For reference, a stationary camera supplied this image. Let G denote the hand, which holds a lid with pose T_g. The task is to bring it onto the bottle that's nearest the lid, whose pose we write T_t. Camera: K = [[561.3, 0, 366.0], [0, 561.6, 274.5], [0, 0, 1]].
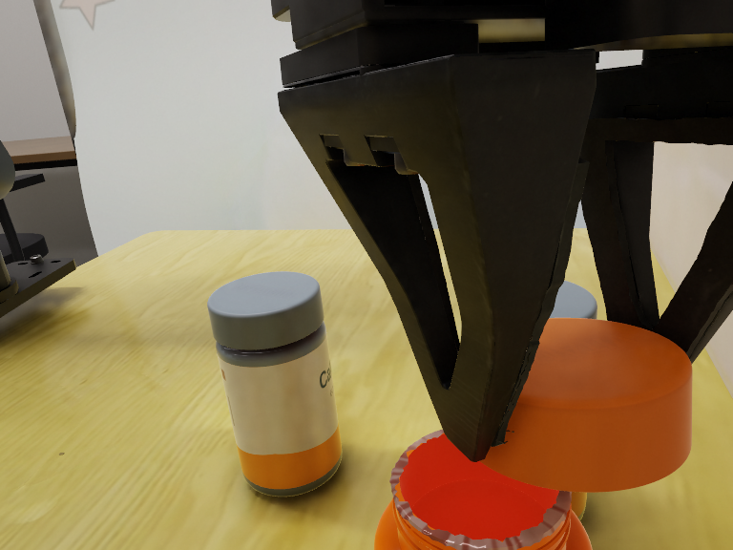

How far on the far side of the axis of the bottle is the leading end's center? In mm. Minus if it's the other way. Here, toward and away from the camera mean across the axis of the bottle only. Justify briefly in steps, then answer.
Leading end at (567, 426), bottle at (477, 477)
Gap along the axis ≈ 7.6 mm
Pushed straight on, it lands at (566, 453)
Its miss has a component of 33.1 px to the far side
Scale that way ≈ 2.89 px/mm
Offset = 33.1 / 2.89 = 11.5 mm
So: +11.5
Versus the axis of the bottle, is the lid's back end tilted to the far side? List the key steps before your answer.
If it were straight, the lid would be seen about 54° from end-on
It's seen about 61° from end-on
Its back end leans 61 - 54 = 7° to the far side, so its leading end points to the near side
So: Yes
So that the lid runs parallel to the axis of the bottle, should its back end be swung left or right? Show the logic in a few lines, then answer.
Leading end at (567, 426)
10 mm back along its center line: (566, 387)
If it were straight, that would be at (568, 389)
The difference has a component of 2.4 px left
At about 4.66 px/mm, that's 2.4 / 4.66 = 0.5 mm
Its back end leans asin(0.5 / 10) = 3° that way, so its leading end points right
So: Right
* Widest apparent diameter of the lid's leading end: 234 px
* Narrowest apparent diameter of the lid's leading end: 112 px
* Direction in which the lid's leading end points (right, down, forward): [0.11, 0.97, 0.24]
